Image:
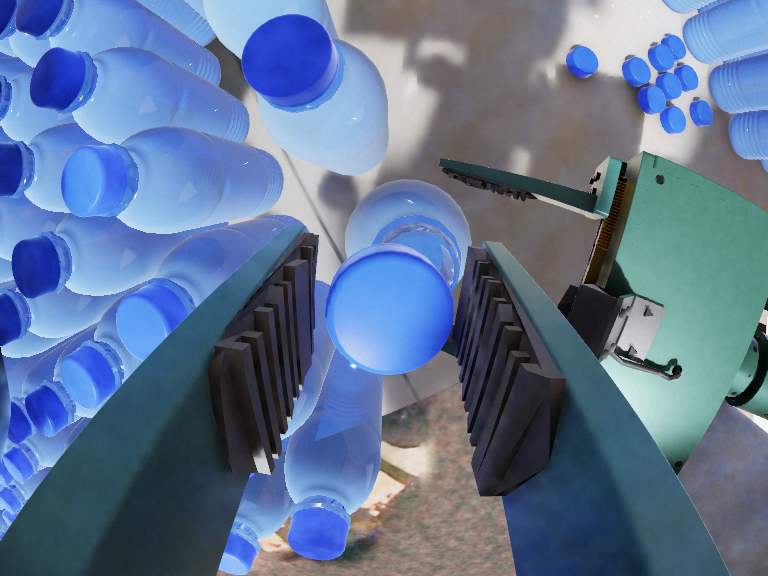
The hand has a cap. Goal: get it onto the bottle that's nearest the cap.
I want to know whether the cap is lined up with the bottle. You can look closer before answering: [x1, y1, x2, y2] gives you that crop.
[270, 160, 510, 400]
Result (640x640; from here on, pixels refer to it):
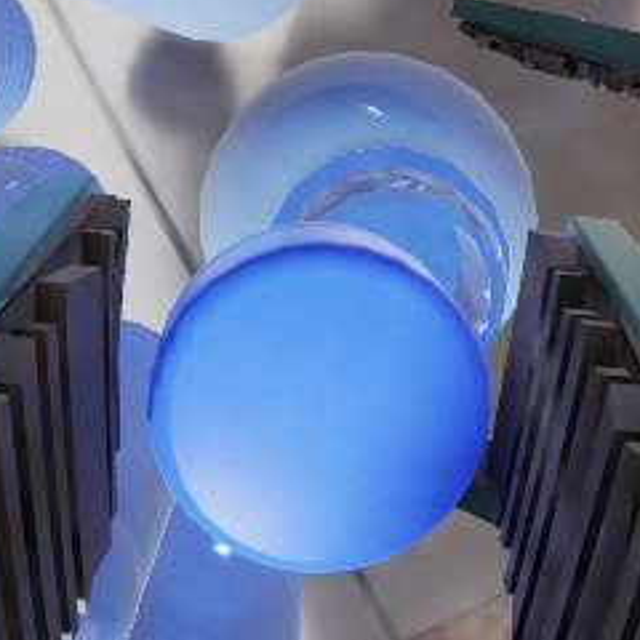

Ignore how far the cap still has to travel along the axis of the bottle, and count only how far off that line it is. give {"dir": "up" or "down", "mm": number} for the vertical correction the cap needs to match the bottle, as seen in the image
{"dir": "up", "mm": 4.0}

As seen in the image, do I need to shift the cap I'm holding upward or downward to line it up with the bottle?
upward

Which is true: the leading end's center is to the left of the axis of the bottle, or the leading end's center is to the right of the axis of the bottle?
Left

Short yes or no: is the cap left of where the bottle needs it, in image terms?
Yes
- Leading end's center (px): (312, 378)
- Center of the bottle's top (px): (397, 298)
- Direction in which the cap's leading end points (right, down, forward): [-0.05, -0.21, 0.98]
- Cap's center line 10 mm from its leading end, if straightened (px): (311, 413)
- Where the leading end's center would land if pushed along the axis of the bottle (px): (313, 332)
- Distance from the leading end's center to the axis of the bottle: 10.0 mm
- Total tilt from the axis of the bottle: 5°
